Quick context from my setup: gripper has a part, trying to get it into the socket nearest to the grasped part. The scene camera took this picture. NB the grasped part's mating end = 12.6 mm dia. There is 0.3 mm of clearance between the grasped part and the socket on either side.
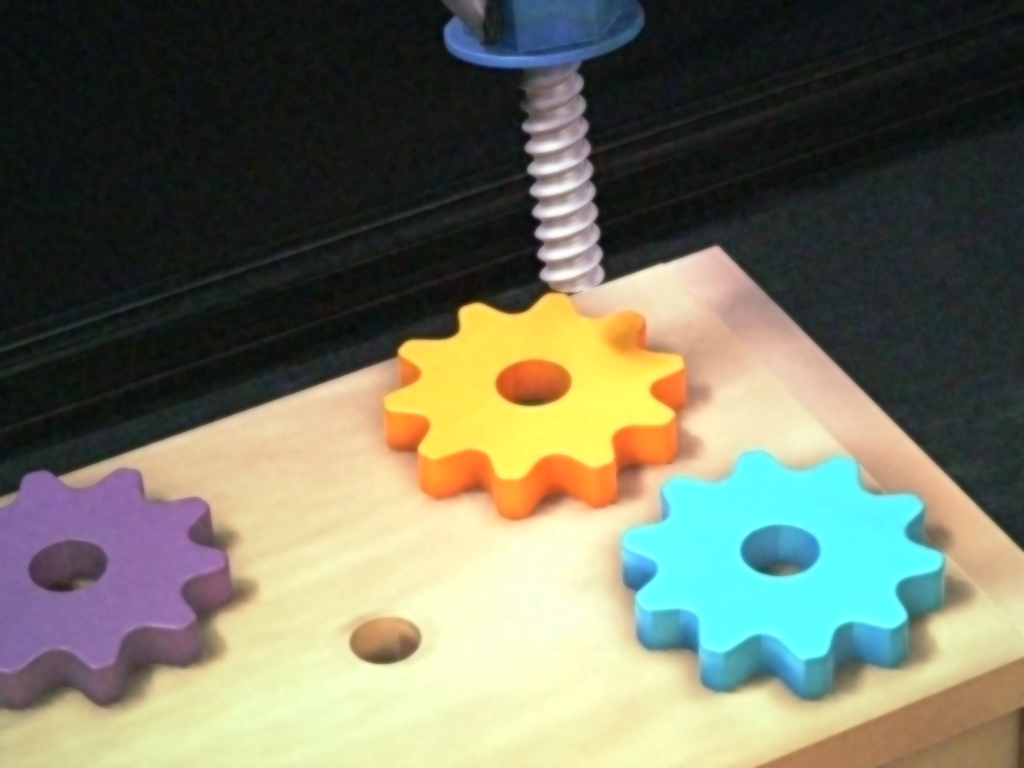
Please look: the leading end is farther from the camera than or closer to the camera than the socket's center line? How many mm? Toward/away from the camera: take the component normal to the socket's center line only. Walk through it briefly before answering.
Leading end at (574, 280), socket at (533, 381)
Gap along the axis ≈ 17.4 mm
Pushed straight in, it lands at (579, 358)
Its miss has a component of 20.3 px farther from the camera
Scale that way ≈ 3.46 px/mm
Offset = 20.3 / 3.46 = 5.9 mm
Final answer: 5.9 mm farther
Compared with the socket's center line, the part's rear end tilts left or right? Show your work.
Leading end at (574, 280)
30 mm back along its center line: (556, 121)
If it were straight, that would be at (567, 138)
The difference has a component of 9.5 px left
At about 5.86 px/mm, that's 9.5 / 5.86 = 1.6 mm
Its rear end leans asin(1.6 / 30) = 3° that way, so its leading end points right
Final answer: left
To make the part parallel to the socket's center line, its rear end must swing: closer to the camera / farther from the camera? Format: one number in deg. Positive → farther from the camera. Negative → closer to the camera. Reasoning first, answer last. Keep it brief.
If it were straight, the part would be seen about 54° from end-on
It's seen about 66° from end-on
Its rear end leans 66 - 54 = 12° farther from the camera, so its leading end points closer to the camera
Final answer: -12
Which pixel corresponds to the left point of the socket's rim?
(495, 384)
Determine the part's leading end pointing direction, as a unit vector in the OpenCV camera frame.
[0.11, 0.89, 0.43]
